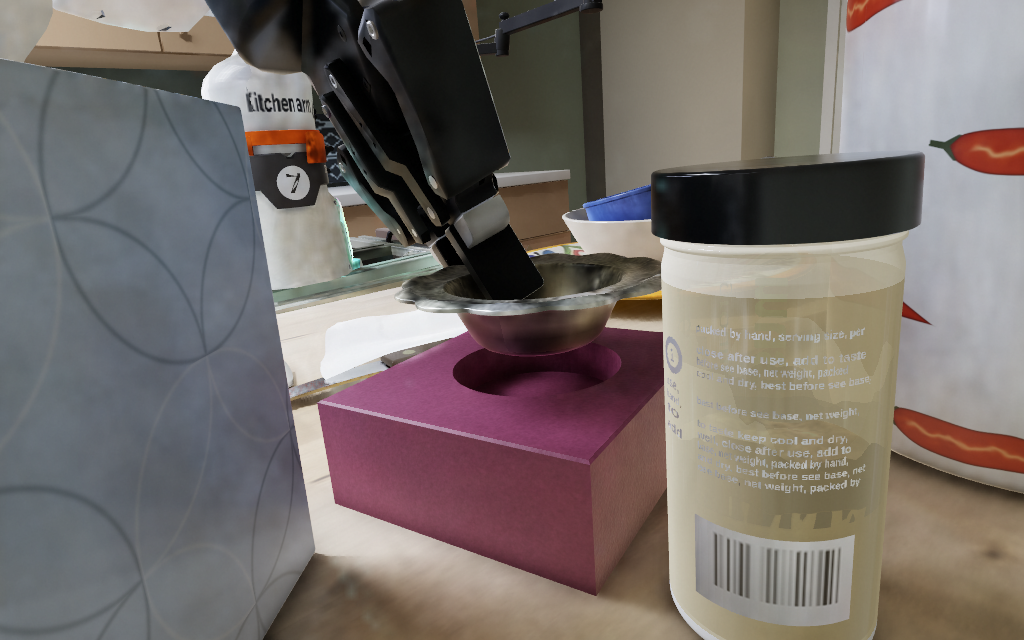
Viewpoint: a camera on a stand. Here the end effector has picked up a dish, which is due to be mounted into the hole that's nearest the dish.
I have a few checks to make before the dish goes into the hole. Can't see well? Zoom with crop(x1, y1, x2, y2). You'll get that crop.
crop(370, 180, 750, 560)
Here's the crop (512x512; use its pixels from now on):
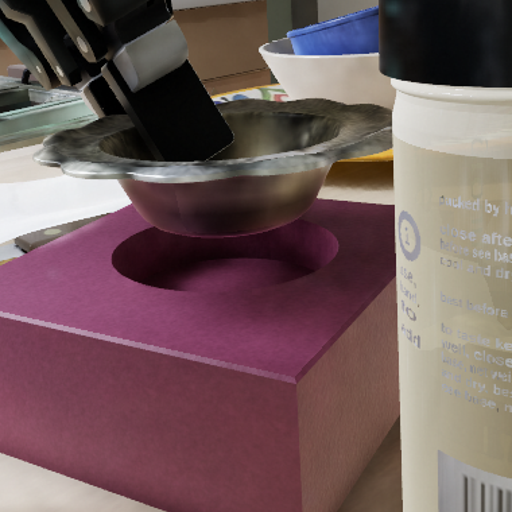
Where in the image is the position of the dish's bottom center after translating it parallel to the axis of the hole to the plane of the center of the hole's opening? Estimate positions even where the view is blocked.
(229, 253)
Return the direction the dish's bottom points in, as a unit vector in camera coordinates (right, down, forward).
[0.08, 0.96, 0.25]
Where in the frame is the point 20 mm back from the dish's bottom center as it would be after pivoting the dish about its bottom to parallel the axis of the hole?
(222, 142)
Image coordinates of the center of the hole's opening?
(223, 247)
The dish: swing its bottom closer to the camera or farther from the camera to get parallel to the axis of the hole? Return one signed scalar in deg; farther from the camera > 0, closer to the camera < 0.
+1
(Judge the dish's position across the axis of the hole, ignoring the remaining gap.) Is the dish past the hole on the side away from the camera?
No
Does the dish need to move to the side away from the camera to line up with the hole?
Yes
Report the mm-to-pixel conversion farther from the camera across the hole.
1.3
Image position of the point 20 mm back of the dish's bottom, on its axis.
(221, 142)
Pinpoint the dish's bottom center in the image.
(227, 217)
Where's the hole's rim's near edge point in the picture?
(226, 291)
